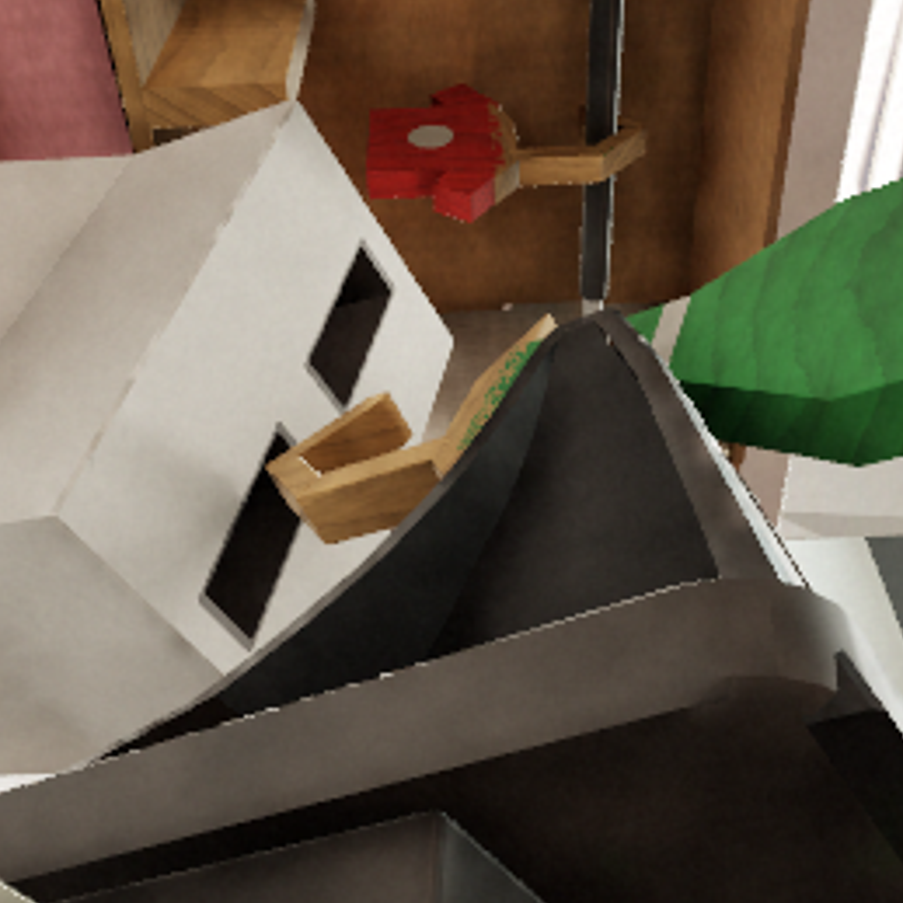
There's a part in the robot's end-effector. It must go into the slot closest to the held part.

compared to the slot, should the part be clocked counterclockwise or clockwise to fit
counterclockwise
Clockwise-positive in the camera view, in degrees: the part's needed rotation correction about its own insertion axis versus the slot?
-15°
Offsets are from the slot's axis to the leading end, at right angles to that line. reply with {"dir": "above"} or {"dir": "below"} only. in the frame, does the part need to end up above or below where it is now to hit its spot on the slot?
{"dir": "below"}
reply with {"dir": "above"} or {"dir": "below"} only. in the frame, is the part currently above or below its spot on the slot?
{"dir": "above"}
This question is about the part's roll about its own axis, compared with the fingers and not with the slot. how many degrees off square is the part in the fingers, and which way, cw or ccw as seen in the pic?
15° cw
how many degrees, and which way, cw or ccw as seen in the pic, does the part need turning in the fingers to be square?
15° ccw
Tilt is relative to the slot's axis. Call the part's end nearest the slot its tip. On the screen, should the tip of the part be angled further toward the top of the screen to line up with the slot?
Yes
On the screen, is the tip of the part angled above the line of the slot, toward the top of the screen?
No
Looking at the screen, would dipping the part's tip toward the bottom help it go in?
No
